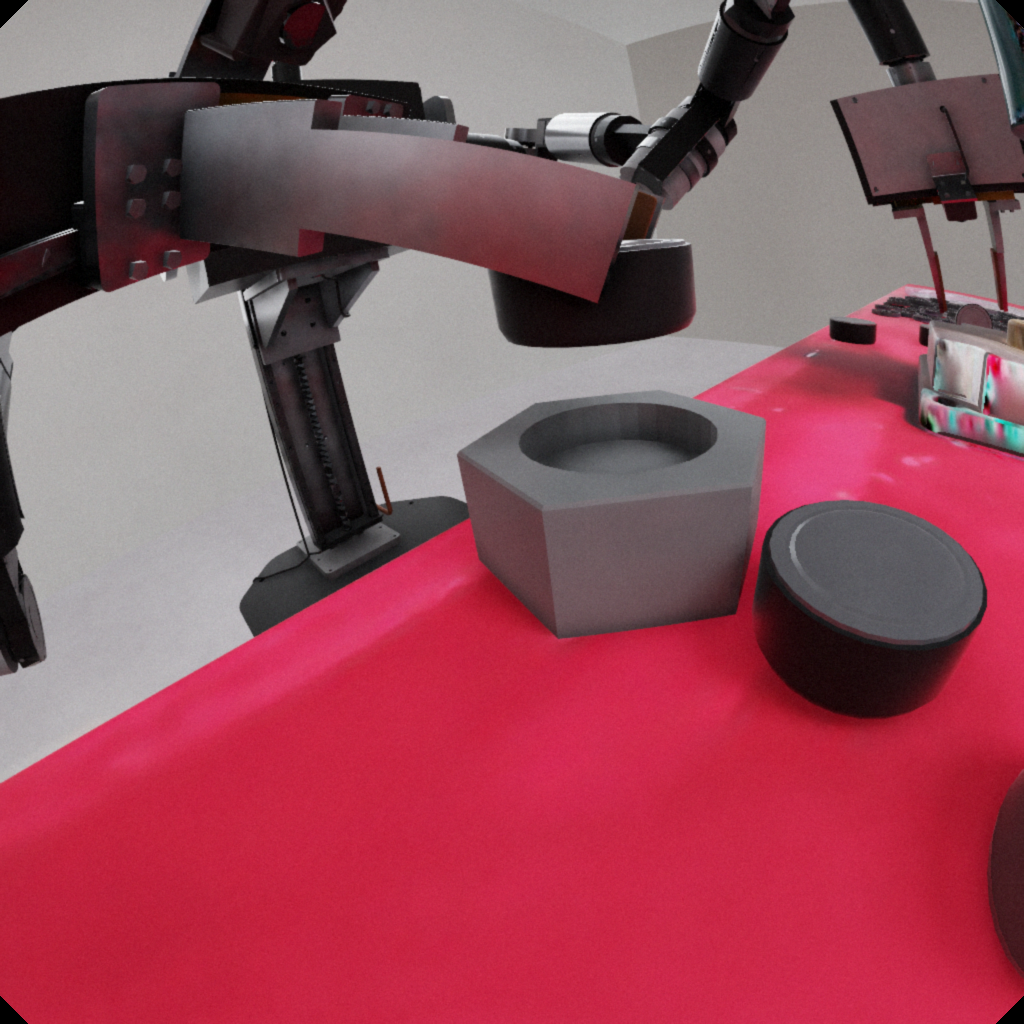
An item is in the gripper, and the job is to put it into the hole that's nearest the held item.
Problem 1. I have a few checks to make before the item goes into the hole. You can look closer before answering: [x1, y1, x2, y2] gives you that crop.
[440, 260, 810, 630]
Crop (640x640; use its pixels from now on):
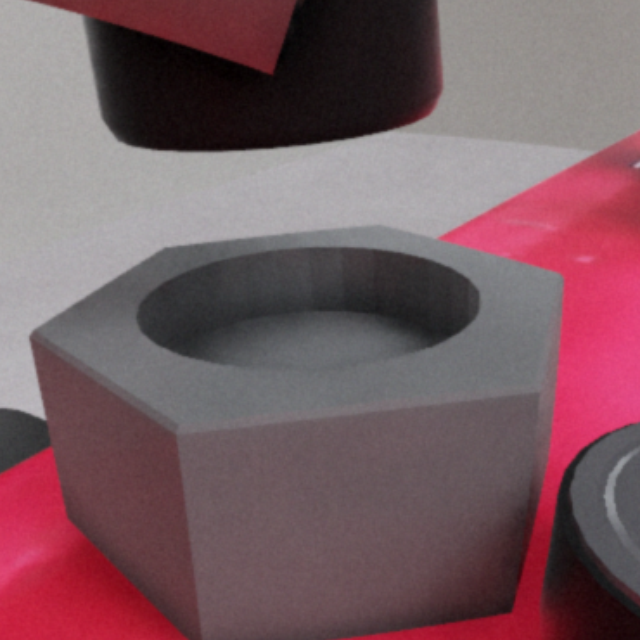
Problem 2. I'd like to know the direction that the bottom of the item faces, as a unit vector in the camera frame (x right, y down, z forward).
[0.17, 0.83, 0.53]
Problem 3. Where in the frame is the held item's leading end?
(273, 110)
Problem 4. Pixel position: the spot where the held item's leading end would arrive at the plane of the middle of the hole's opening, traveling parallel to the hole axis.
(288, 280)
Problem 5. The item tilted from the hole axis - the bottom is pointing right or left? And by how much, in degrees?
Right, 1°
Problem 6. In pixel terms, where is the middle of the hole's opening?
(308, 296)
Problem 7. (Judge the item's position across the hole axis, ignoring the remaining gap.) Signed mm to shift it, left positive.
-1.9 mm
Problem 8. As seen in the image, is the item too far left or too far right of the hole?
Too far left
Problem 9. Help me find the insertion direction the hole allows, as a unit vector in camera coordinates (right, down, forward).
[0.14, 0.87, 0.47]
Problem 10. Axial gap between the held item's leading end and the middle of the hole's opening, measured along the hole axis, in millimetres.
18.6 mm
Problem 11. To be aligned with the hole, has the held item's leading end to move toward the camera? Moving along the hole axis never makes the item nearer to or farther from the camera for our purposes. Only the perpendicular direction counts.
Yes
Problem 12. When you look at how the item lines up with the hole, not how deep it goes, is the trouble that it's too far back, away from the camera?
Yes
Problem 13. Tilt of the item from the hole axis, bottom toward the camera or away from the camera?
Away
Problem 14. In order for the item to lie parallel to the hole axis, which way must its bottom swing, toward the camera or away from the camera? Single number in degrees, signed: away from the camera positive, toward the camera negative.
-4
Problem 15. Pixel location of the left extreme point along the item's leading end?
(108, 129)
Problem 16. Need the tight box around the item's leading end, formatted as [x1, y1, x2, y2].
[108, 80, 441, 154]
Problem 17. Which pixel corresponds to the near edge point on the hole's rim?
(314, 368)
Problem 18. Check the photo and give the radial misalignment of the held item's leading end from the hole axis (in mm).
5.7 mm
